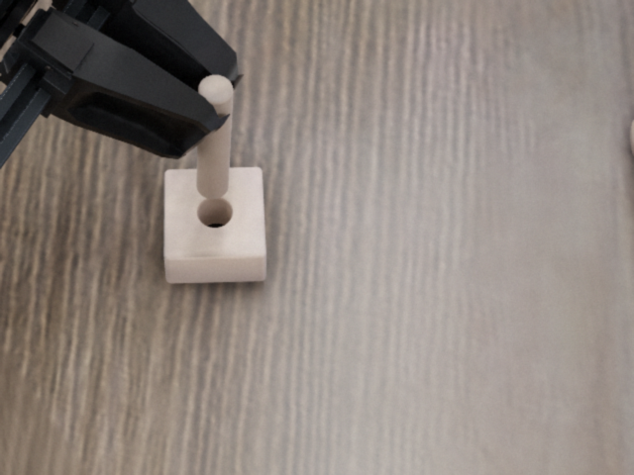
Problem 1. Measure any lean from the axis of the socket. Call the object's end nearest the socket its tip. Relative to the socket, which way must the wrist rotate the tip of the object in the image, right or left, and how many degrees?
Right, 3 degrees

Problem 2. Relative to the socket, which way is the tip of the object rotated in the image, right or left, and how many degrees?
Left, 3 degrees

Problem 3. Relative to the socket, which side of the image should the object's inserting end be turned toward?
Right

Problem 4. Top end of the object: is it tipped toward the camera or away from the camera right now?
toward

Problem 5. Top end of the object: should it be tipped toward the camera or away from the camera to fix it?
away

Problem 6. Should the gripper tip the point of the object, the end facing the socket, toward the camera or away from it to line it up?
Toward the camera
